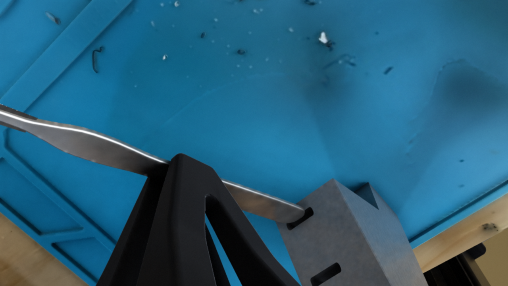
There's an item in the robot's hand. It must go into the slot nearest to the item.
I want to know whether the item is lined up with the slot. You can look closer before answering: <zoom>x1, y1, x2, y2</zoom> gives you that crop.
<zoom>230, 176, 340, 286</zoom>
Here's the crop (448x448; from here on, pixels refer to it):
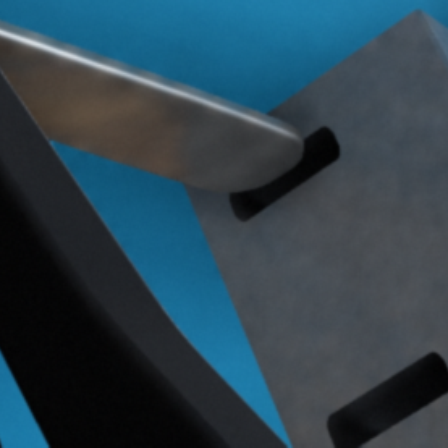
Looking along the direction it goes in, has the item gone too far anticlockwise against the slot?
No
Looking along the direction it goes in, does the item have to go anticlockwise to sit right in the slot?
Yes
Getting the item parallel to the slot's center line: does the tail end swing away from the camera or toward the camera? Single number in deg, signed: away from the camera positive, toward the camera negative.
-0.6
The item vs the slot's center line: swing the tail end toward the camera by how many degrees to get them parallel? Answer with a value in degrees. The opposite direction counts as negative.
+0.6
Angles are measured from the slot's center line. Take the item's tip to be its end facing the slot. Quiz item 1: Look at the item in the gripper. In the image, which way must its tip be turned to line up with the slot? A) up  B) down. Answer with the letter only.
B
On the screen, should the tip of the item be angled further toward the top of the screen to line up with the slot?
No
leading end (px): (282,168)
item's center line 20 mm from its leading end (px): (163,128)
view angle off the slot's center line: 33.6°
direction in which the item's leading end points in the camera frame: [0.62, 0.31, 0.72]
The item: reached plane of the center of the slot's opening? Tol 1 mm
yes
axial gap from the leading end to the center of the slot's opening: 0.06 cm
